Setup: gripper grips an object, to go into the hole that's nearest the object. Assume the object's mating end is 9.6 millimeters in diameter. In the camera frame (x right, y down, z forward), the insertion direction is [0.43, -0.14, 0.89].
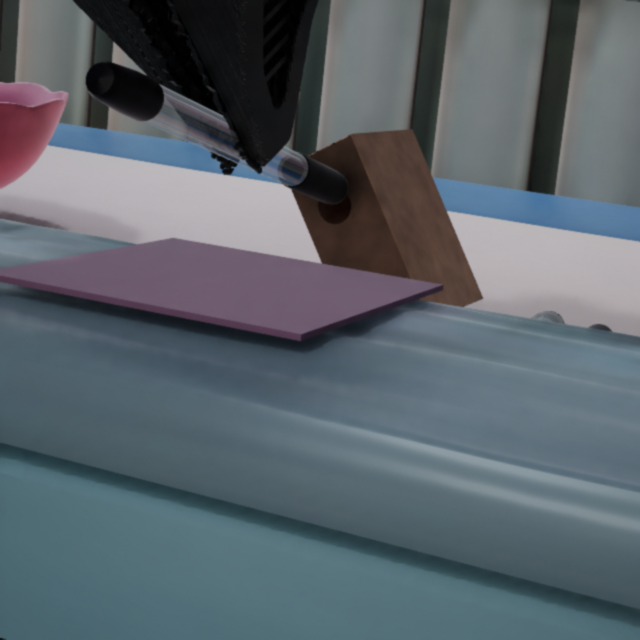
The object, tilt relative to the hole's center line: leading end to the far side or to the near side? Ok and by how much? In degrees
4° to the far side
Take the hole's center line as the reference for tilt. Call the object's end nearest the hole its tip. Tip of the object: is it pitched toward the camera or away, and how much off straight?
Away, 4°
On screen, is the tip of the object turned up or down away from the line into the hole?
down
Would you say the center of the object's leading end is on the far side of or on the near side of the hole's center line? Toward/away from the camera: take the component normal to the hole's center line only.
near side
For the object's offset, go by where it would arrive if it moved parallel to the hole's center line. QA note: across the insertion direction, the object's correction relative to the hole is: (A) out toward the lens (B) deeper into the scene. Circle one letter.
B
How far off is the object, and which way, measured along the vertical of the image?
4.7 mm toward the top
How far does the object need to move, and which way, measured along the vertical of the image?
4.7 mm toward the bottom
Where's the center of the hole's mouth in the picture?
(334, 206)
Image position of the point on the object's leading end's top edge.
(333, 173)
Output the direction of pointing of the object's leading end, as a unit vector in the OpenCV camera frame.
[0.40, 0.10, 0.91]
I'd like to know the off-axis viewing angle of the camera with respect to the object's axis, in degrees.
25
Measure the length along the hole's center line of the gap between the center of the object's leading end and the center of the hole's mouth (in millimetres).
1.1
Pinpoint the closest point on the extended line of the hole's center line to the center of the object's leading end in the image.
(332, 206)
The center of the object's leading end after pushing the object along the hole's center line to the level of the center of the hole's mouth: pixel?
(336, 188)
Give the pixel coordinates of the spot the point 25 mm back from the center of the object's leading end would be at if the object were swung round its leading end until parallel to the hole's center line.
(295, 195)
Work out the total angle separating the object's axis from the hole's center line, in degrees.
14
